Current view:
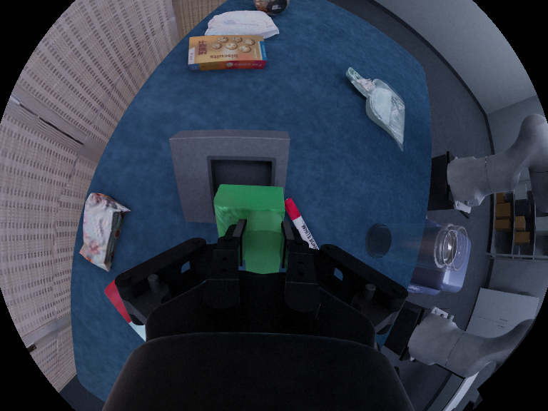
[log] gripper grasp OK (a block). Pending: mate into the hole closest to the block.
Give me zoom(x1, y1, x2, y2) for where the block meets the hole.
zoom(160, 100, 330, 270)
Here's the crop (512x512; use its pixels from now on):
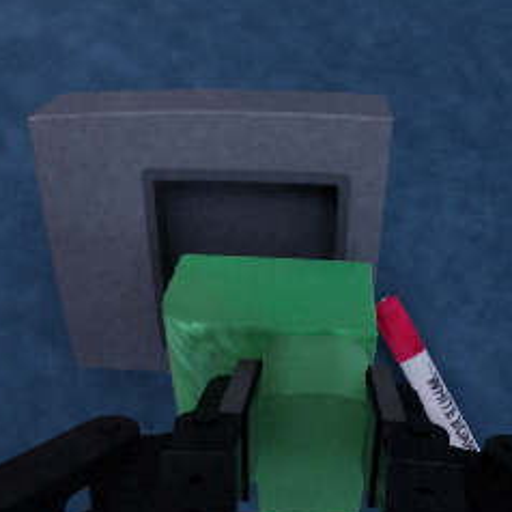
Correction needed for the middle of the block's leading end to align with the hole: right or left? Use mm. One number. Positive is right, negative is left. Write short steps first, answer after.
Leading end at (274, 338), hole at (245, 268)
Gap along the axis ≈ 21.8 mm
Pushed straight in, it lands at (278, 302)
Its miss has a component of 38.0 px right
Scale that way ≈ 2.74 px/mm
Offset = 38.0 / 2.74 = 13.9 mm
=> -13.9
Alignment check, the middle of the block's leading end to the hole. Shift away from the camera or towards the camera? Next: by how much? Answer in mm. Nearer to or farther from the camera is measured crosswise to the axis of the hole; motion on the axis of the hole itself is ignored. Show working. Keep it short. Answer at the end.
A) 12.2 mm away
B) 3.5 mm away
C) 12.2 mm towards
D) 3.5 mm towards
Leading end at (274, 338), hole at (245, 268)
Gap along the axis ≈ 21.8 mm
Pushed straight in, it lands at (278, 302)
Its miss has a component of 28.2 px away from the camera
Scale that way ≈ 2.32 px/mm
Offset = 28.2 / 2.32 = 12.2 mm
=> C
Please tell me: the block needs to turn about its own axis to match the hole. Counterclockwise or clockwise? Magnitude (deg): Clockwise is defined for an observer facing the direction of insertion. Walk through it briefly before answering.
Across its leading end, its midline runs from (188, 334) to (362, 342)
Matched to the hole, that would run from (188, 334) to (362, 342)
So it's rolled about 0°
=> 0 degrees
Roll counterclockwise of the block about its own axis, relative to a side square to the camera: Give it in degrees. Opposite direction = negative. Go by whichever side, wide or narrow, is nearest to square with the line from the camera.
6
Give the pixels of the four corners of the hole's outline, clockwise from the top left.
(152, 179), (339, 184), (328, 346), (170, 340)
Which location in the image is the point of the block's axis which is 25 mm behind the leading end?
(268, 388)
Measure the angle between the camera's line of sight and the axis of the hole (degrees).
31
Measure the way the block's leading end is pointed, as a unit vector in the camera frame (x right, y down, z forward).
[-0.01, -0.58, 0.81]
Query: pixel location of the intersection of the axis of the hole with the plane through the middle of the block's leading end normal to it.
(238, 303)
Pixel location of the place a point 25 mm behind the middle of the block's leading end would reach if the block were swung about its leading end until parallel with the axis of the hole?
(269, 388)
